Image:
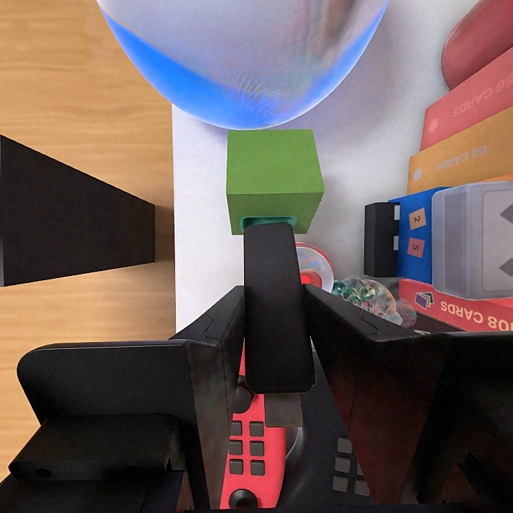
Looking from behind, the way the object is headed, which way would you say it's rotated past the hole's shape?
Counterclockwise.
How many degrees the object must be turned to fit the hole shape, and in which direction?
7.9° clockwise
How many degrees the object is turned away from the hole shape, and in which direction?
7.9° counterclockwise
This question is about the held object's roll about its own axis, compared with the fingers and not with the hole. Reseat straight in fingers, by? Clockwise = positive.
+7.0°
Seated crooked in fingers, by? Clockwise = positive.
-7.0°
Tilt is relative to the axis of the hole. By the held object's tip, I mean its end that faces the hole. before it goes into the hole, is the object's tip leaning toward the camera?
no
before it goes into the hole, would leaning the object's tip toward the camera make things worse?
no
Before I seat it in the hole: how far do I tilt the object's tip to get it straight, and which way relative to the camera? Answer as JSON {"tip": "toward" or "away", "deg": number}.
{"tip": "toward", "deg": 6.6}
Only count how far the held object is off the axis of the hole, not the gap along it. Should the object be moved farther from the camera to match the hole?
Yes
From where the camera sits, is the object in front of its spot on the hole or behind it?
in front
